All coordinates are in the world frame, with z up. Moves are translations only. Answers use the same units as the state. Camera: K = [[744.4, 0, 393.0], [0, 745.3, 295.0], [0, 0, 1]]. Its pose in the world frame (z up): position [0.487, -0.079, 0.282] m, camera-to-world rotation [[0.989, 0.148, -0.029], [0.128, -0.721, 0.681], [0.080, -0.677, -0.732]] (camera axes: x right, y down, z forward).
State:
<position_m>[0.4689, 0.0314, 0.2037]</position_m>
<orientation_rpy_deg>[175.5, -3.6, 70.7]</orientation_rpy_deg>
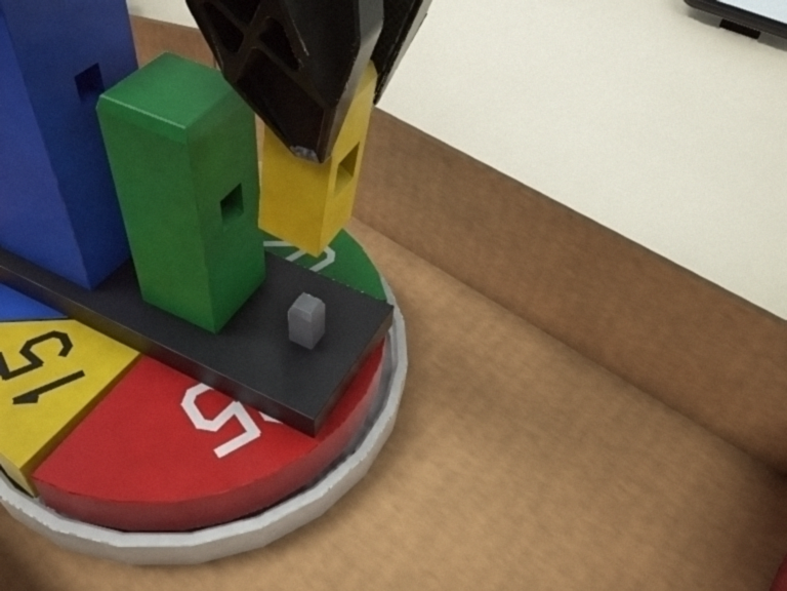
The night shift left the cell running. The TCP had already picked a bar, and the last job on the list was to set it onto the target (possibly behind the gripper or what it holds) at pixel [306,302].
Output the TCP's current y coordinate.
0.0314
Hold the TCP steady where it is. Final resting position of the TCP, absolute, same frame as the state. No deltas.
[0.4689, 0.0314, 0.2037]
